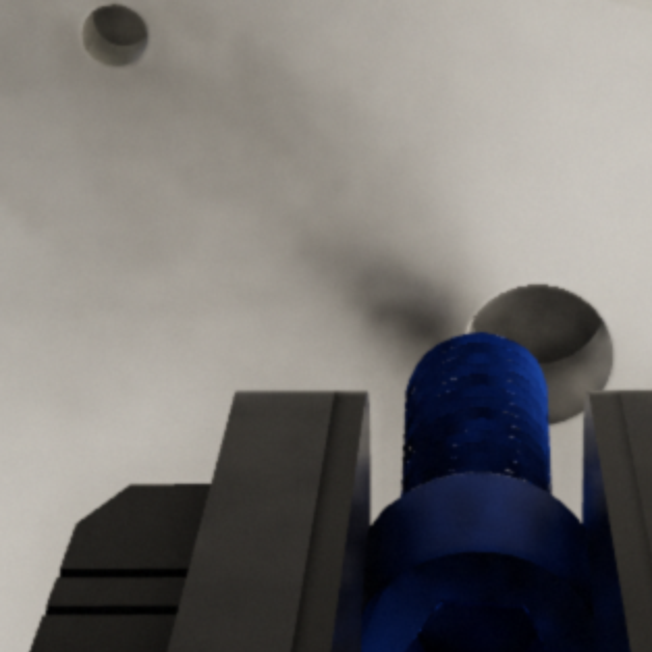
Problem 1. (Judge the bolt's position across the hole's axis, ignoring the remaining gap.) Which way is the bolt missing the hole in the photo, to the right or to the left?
It's missing it to the left.
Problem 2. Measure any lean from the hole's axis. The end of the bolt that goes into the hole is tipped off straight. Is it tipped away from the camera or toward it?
toward
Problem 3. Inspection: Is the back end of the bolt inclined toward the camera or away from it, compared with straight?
The back end is inclined 4° away from the camera.
